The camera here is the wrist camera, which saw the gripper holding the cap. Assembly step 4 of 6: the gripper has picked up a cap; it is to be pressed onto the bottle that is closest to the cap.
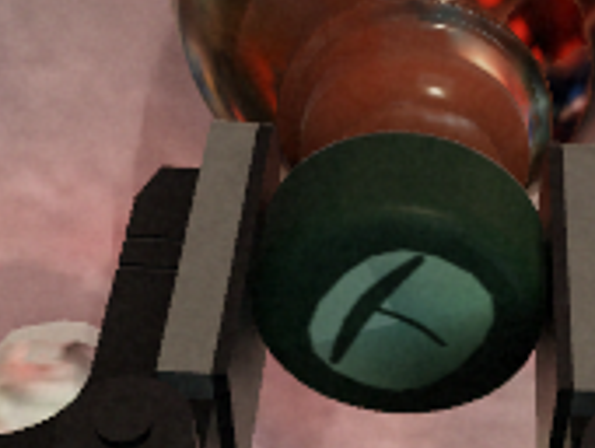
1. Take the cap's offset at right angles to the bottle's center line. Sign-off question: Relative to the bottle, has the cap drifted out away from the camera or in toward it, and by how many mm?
Out away from the camera, 5.1 mm
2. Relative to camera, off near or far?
Far
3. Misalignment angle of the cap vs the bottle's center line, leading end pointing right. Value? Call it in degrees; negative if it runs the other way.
1
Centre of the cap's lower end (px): (408, 233)
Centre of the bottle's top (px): (414, 187)
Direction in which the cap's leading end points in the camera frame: [-0.07, -0.63, 0.77]
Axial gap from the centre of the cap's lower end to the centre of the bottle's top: 1.8 mm
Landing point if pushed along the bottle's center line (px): (408, 224)
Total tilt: 2°
